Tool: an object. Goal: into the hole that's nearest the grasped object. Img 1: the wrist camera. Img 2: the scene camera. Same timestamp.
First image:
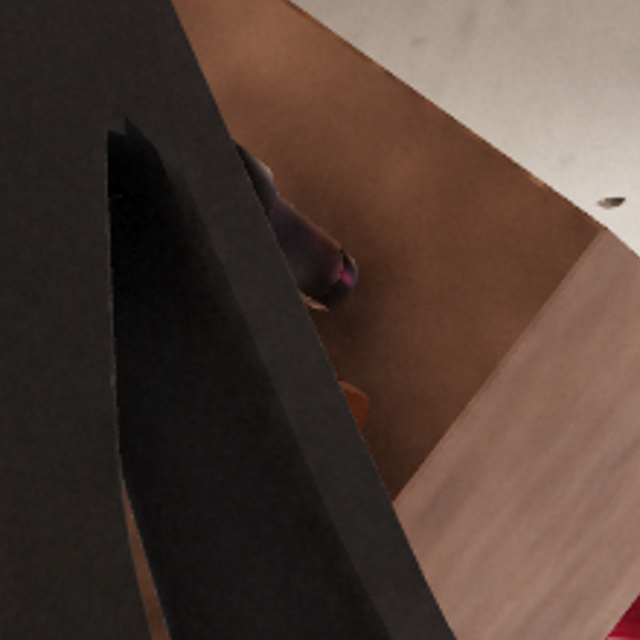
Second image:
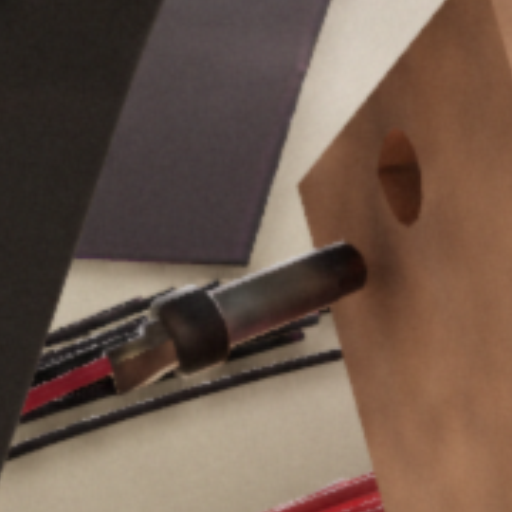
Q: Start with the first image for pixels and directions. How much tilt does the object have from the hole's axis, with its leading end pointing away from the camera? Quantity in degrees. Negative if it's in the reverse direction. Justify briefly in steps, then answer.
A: If it were straight, the object would be seen about 25° from end-on
It's seen about 36° from end-on
Its tail end leans 36 - 25 = 11° away from the camera, so its leading end points towards the camera
Answer: -11
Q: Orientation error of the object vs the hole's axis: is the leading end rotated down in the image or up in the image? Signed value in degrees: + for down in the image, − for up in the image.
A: 6
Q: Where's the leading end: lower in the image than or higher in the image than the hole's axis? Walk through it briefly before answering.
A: Leading end at (334, 283), hole at (311, 425)
Gap along the axis ≈ 1.5 mm
Pushed straight in, it lands at (343, 289)
Its miss has a component of 136.4 px up in the image
Scale that way ≈ 17.7 px/mm
Offset = 136.4 / 17.7 = 7.7 mm
Answer: higher
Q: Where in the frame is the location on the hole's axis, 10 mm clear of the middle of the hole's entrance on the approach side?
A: (239, 395)
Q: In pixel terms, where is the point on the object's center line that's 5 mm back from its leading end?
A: (291, 249)
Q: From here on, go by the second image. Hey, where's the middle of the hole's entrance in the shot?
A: (399, 176)
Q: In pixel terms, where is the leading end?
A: (359, 262)
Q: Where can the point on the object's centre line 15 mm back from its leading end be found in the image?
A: (161, 343)
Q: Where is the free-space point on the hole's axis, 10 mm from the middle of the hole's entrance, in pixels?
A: (257, 197)
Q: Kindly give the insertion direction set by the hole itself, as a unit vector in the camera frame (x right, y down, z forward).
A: [0.90, -0.17, 0.40]
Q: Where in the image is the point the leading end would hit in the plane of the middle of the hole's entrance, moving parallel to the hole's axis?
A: (378, 259)
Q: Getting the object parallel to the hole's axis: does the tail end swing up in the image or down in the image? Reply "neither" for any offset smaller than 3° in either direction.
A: up
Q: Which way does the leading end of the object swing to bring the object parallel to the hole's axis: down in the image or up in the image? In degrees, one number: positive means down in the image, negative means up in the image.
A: 12
